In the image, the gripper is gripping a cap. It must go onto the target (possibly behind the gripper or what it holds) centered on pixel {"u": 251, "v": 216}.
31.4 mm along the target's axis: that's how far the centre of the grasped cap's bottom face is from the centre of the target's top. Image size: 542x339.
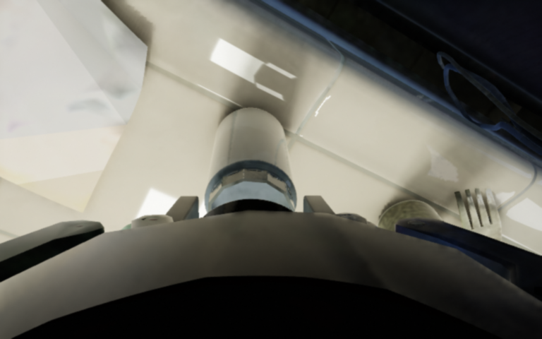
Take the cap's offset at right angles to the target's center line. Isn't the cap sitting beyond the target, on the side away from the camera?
No
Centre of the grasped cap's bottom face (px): (251, 250)
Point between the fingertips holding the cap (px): (251, 220)
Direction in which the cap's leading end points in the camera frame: [-0.04, -0.48, 0.88]
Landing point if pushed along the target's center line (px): (250, 202)
